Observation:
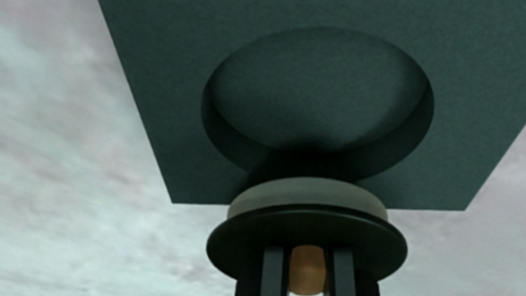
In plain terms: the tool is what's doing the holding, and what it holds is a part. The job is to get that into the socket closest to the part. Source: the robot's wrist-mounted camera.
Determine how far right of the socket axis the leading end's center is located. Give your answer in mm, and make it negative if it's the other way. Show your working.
Leading end at x=307, y=219, socket at x=317, y=123
Gap along the axis ≈ 13.2 mm
Pushed straight in, it lands at x=307, y=183
Its miss has a component of 11.3 px left
Scale that way ≈ 3.41 px/mm
Offset = 11.3 / 3.41 = 3.3 mm
=> -3.3

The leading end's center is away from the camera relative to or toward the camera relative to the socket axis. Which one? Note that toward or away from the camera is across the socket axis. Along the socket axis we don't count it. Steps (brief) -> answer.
Leading end at x=307, y=219, socket at x=317, y=123
Gap along the axis ≈ 13.2 mm
Pushed straight in, it lands at x=307, y=183
Its miss has a component of 59.4 px away from the camera
Scale that way ≈ 2.07 px/mm
Offset = 59.4 / 2.07 = 28.7 mm
=> Away

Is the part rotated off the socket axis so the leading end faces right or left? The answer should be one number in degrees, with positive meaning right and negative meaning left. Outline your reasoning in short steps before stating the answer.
Leading end at x=307, y=219
20 mm back along its center line: x=306, y=280
If it were straight, that would be at x=308, y=280
The difference has a component of 1.5 px left
At about 3.43 px/mm, that's 1.5 / 3.43 = 0.4 mm
Its back end leans asin(0.4 / 20) = 1° that way, so its leading end points right
=> 1

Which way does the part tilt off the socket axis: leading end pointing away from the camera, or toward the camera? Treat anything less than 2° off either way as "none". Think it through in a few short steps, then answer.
Leading end at x=307, y=219
20 mm back along its center line: x=306, y=280
If it were straight, that would be at x=308, y=280
The difference has a component of 0.4 px away from the camera
At about 1.29 px/mm, that's 0.4 / 1.29 = 0.3 mm
Its back end leans asin(0.3 / 20) = 1° that way, so its leading end points toward the camera
=> none

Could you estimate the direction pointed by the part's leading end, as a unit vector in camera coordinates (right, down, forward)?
[0.00, -0.92, 0.40]
